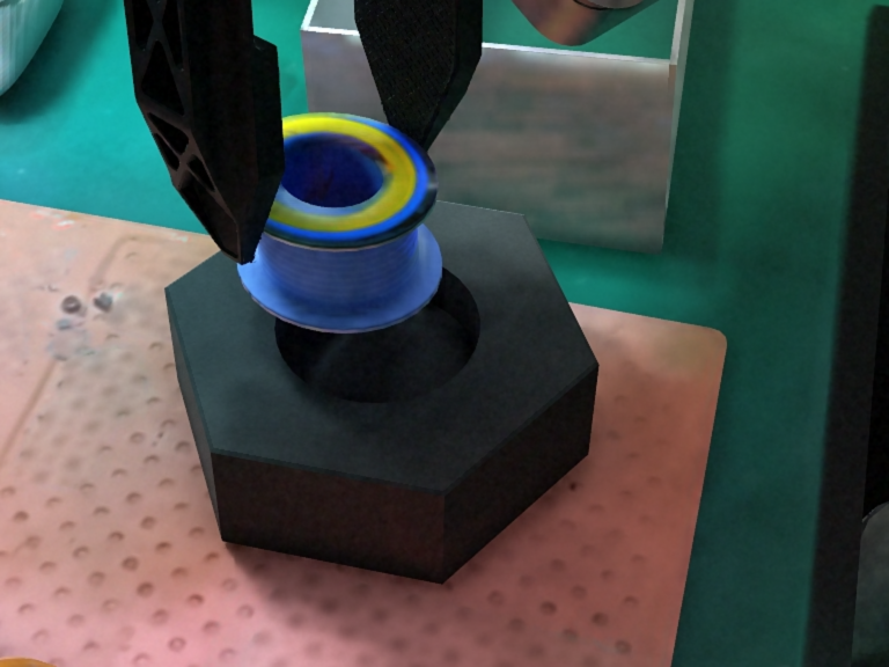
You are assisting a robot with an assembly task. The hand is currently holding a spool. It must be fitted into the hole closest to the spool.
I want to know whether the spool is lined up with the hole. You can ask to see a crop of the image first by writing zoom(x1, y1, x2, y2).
zoom(160, 10, 640, 490)
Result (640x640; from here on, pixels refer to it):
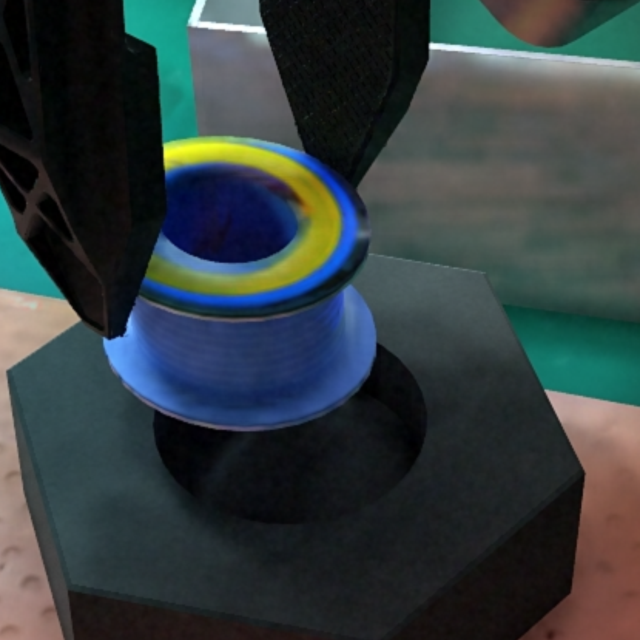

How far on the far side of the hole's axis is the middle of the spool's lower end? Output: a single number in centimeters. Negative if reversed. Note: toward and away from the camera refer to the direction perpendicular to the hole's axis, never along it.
0.5

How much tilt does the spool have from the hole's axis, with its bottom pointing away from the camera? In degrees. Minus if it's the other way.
-5

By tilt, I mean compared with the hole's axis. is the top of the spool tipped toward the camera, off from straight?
no

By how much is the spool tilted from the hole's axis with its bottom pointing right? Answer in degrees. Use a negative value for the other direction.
-5

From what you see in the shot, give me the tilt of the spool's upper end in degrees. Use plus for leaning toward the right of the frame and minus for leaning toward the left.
5°

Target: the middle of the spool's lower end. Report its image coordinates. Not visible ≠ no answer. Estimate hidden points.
[240, 337]

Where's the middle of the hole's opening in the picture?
[290, 418]

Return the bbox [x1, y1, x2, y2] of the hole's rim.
[153, 321, 426, 523]

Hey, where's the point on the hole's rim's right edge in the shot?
[429, 414]

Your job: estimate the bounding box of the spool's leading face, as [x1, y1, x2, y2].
[102, 252, 376, 430]

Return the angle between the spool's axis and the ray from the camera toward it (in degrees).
51 degrees

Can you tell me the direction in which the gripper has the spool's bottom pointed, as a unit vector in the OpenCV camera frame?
[-0.09, 0.74, 0.66]

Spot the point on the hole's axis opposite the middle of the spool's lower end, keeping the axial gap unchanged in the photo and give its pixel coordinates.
[289, 359]

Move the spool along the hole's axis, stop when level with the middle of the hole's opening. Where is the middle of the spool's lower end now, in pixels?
[242, 397]
